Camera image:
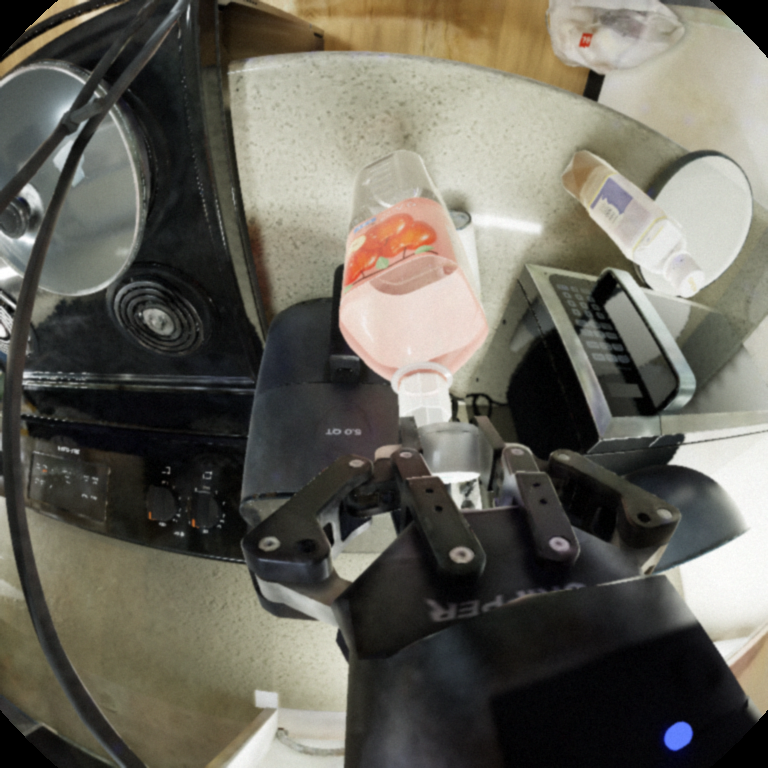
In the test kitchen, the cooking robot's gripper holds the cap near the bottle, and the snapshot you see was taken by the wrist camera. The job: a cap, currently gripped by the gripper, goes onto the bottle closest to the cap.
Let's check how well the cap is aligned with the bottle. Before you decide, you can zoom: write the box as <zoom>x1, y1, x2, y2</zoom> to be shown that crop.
<zoom>370, 370, 520, 520</zoom>
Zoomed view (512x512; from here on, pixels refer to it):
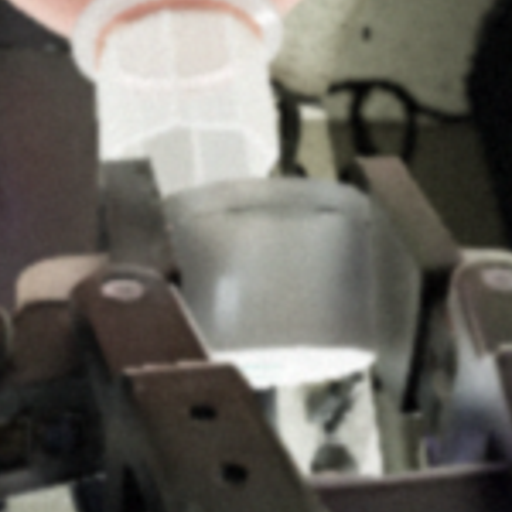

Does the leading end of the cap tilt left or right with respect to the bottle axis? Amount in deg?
Right, 3 deg

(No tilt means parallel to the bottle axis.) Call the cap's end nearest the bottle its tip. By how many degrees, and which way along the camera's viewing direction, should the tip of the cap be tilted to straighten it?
10° away from the camera

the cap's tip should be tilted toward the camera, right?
no

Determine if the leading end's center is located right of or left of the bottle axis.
Right

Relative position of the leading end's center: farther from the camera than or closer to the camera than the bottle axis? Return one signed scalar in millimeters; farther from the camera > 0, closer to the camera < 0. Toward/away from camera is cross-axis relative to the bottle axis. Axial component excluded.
-0.7
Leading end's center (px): [258, 209]
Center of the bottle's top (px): [189, 167]
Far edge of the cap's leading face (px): [259, 239]
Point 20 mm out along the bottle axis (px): [201, 293]
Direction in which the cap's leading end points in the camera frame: [0.00, -0.90, 0.43]
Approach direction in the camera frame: [-0.02, -0.81, 0.59]

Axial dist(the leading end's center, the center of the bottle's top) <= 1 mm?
No
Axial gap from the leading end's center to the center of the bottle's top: 8.5 mm
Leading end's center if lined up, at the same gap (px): [194, 219]
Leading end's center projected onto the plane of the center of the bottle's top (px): [251, 158]
